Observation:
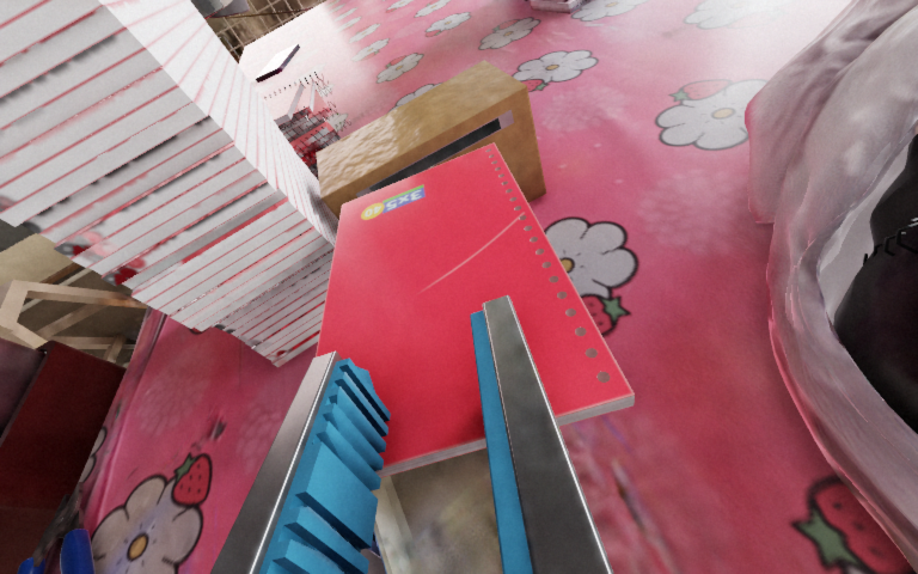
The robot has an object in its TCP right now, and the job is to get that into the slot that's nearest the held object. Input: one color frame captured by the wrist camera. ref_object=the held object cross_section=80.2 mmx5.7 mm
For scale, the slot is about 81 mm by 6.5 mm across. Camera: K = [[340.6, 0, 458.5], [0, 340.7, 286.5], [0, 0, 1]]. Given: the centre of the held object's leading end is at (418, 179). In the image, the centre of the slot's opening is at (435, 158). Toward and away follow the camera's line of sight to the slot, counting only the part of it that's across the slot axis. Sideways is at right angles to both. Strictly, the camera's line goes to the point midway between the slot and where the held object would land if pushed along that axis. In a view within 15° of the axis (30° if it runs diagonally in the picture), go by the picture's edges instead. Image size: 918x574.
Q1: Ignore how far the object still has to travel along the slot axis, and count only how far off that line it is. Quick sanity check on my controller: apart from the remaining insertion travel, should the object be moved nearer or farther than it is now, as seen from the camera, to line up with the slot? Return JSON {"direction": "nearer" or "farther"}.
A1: {"direction": "farther"}
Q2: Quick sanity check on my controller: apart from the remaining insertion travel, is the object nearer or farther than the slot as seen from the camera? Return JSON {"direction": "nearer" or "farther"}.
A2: {"direction": "nearer"}
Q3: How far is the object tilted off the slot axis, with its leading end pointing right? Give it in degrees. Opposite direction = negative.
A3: 9
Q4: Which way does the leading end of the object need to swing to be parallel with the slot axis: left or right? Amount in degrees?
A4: Left, 9°
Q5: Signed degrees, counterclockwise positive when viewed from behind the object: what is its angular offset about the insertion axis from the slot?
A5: -2
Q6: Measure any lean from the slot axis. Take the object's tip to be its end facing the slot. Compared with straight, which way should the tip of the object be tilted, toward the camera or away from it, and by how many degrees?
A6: Toward the camera, 5°
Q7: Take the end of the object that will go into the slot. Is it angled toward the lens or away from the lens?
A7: Away from the lens
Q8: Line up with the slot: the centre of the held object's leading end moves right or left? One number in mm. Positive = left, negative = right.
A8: -13
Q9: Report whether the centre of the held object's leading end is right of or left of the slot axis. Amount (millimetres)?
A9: Left, 13 mm
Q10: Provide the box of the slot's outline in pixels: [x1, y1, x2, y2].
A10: [368, 117, 501, 196]
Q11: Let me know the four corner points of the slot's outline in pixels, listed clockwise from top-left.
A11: (368, 187), (498, 117), (501, 128), (375, 196)
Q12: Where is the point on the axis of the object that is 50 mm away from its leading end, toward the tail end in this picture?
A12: (426, 241)
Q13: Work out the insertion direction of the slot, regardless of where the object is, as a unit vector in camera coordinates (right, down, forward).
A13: [-0.32, -0.67, 0.67]
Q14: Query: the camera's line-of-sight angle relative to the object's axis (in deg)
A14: 27°
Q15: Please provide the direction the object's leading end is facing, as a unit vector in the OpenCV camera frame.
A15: [-0.15, -0.70, 0.70]
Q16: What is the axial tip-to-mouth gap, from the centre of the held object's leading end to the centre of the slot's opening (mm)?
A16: 27 mm
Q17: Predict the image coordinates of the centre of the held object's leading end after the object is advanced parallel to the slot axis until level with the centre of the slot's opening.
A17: (406, 156)
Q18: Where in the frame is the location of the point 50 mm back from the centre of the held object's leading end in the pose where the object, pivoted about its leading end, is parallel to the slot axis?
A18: (449, 238)
